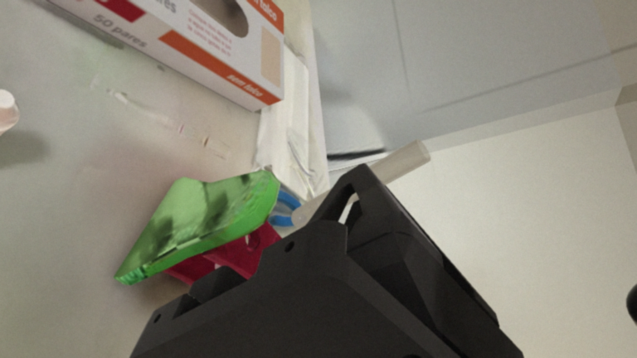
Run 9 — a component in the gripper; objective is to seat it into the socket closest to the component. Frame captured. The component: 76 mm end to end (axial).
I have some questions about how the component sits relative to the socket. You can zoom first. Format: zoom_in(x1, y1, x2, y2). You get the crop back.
zoom_in(190, 160, 350, 320)
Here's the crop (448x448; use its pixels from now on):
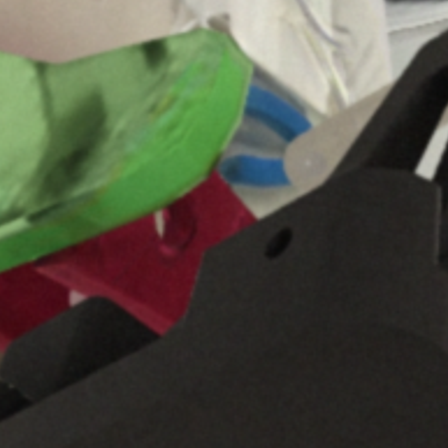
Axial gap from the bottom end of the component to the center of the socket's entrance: 37.0 mm
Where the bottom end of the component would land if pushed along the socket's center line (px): [143, 202]
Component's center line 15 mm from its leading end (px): [352, 140]
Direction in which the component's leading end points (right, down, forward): [-0.75, 0.46, 0.48]
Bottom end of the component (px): [292, 174]
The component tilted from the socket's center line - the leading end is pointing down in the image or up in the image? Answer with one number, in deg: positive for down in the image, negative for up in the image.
15
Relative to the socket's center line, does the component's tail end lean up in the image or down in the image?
Up
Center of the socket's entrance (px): [176, 215]
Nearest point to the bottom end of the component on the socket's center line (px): [322, 188]
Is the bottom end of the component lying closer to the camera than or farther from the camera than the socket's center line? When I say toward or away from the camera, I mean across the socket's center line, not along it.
Closer
